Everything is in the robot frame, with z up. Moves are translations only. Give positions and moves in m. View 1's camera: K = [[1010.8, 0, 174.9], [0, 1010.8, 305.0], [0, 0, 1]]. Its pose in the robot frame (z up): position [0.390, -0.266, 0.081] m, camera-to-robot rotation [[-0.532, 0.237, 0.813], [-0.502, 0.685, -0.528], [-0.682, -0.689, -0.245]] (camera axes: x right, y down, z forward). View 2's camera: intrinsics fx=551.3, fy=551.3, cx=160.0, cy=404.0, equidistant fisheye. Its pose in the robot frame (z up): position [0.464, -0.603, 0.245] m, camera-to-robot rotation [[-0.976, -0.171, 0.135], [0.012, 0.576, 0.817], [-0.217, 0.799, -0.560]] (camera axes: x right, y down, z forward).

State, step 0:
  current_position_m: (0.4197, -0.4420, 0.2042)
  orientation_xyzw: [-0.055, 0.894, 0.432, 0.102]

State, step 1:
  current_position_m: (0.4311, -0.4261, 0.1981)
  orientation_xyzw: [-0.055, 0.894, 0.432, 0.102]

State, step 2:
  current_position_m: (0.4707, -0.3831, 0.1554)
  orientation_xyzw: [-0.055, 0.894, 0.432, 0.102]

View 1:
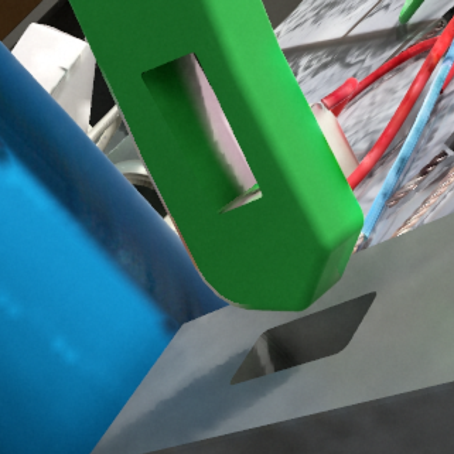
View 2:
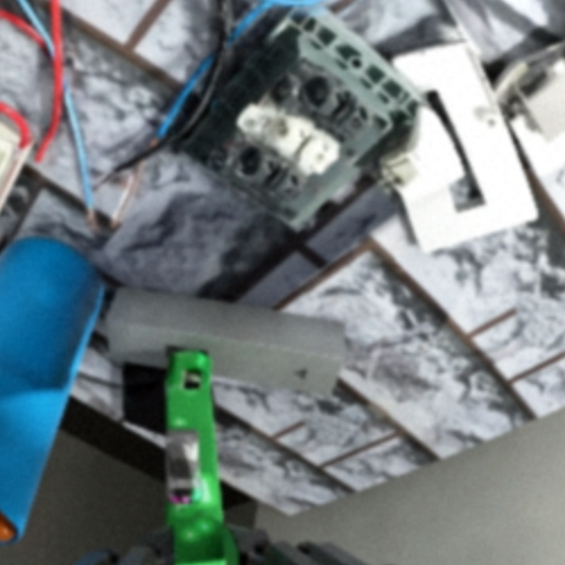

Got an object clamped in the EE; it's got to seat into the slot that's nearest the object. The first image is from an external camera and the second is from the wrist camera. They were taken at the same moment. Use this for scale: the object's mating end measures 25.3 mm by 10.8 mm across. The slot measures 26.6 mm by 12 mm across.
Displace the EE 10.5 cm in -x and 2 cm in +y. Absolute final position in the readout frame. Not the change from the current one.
(0.3657, -0.3631, 0.1554)
